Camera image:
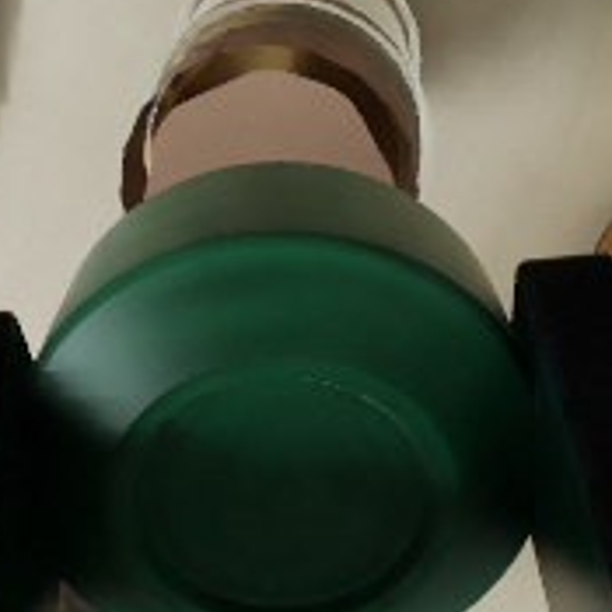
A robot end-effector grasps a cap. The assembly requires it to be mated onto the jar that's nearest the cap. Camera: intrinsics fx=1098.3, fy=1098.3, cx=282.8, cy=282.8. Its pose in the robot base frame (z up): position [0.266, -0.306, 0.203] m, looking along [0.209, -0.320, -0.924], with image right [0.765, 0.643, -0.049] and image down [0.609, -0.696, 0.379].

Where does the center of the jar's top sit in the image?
(265, 196)
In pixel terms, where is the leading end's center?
(281, 370)
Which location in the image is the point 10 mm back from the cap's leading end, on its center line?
(281, 435)
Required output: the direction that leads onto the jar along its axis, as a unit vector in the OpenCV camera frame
[0.05, -0.38, 0.92]
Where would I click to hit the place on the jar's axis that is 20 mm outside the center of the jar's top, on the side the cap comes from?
(252, 256)
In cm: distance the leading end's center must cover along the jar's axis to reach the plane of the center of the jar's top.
3.57 cm
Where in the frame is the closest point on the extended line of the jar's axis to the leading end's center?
(239, 320)
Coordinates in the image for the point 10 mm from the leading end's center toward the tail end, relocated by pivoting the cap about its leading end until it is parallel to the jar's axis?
(274, 426)
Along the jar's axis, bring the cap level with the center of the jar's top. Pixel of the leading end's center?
(296, 235)
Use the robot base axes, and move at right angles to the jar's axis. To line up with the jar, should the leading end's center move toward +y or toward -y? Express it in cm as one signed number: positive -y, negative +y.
-0.14
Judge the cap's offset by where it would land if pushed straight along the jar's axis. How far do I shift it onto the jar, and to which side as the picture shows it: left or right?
4.3 mm to the left
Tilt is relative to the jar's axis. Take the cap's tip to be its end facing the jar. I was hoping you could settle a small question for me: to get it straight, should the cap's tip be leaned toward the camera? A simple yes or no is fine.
No
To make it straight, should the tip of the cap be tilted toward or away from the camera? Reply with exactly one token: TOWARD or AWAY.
AWAY
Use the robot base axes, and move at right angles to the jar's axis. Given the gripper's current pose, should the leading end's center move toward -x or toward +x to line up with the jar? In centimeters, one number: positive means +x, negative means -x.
-0.59
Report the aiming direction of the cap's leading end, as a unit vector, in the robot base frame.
[-0.10, 0.03, -0.99]
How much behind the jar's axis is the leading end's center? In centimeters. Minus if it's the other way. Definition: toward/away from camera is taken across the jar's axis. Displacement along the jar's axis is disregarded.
0.43
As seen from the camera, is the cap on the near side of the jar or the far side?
far
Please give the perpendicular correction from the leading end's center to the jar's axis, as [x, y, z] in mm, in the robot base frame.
[-5.9, 1.4, 0.0]
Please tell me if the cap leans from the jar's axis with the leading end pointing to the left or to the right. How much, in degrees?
4 degrees left
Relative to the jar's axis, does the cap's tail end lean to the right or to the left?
Right
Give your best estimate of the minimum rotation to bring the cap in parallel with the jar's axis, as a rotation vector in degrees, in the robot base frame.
[-2, -6, 0]
